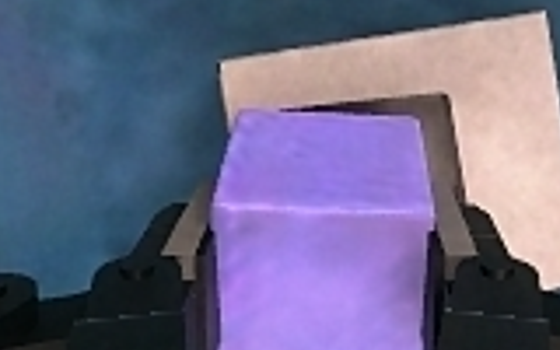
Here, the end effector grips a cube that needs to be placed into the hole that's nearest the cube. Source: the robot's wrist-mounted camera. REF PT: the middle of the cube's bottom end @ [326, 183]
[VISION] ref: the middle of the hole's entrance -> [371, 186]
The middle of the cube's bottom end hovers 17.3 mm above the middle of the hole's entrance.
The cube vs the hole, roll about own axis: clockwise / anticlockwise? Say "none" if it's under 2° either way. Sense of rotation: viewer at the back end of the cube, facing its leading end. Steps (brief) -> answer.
Across its leading end, its midline runs from [236, 182] to [416, 184]
Matched to the hole, that would run from [238, 196] to [415, 171]
So it's rolled about 10° clockwise
=> Clockwise
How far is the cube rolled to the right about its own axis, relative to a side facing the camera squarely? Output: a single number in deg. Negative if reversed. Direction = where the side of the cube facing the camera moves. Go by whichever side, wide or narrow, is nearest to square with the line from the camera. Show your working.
Across its leading end, its midline runs from [236, 182] to [416, 184]
Square to the camera, that would run from [236, 181] to [415, 185]
So it's rolled about 1° to the left
=> -1
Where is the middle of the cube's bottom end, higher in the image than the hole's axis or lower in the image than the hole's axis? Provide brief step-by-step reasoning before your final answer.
Leading end at [326, 183], hole at [371, 186]
Gap along the axis ≈ 17.3 mm
Pushed straight in, it lands at [331, 174]
Its miss has a component of 11.7 px toward the top of the picture
Scale that way ≈ 4.29 px/mm
Offset = 11.7 / 4.29 = 2.7 mm
=> Higher
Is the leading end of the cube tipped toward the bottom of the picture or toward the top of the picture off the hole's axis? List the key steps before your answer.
Leading end at [326, 183]
30 mm back along its center line: [323, 278]
If it were straight, that would be at [316, 204]
The difference has a component of 77.6 px toward the bottom of the picture
At about 5.76 px/mm, that's 77.6 / 5.76 = 13.5 mm
Its back end leans asin(13.5 / 30) = 27° that way, so its leading end points toward the top of the picture
=> Up
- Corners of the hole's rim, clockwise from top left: [267, 112], [449, 84], [477, 261], [293, 290]
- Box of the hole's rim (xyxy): [267, 84, 477, 290]
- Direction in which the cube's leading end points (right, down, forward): [-0.04, -0.40, 0.91]
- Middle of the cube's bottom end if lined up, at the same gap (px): [371, 196]
